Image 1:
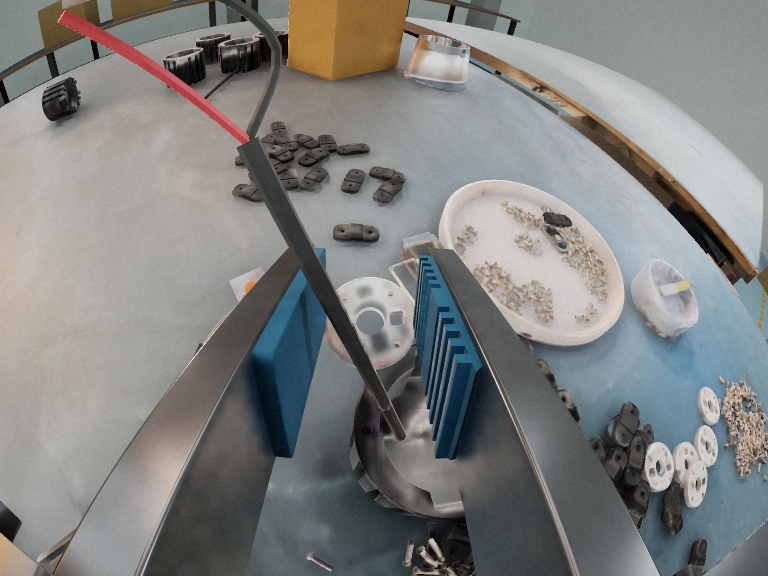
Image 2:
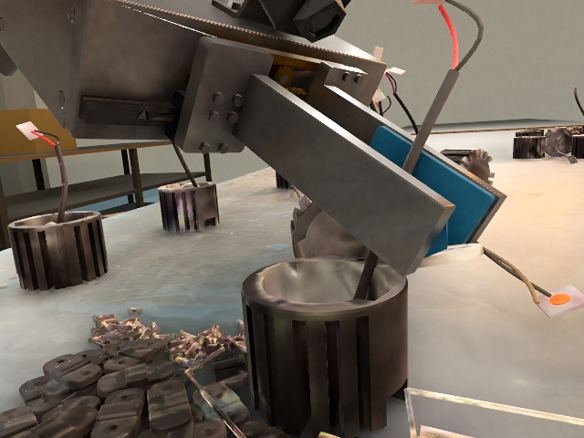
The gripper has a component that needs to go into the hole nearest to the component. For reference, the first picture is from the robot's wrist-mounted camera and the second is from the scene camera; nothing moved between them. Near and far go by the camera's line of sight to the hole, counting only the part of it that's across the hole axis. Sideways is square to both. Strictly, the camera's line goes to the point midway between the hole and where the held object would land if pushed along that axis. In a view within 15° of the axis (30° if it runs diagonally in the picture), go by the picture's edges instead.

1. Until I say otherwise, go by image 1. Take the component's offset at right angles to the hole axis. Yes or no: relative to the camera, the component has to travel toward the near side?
Yes
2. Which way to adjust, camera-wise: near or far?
Near.
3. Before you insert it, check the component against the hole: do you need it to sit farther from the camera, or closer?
Closer
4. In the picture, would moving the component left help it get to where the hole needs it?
No
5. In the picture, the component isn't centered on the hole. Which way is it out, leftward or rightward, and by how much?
Leftward, 32.1 mm
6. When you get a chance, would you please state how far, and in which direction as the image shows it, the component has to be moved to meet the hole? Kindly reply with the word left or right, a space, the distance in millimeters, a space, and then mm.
right 32.1 mm
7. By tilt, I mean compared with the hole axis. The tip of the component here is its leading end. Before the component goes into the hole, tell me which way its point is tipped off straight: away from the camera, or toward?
Away
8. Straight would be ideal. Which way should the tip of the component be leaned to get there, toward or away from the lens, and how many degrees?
Toward the lens, 15°
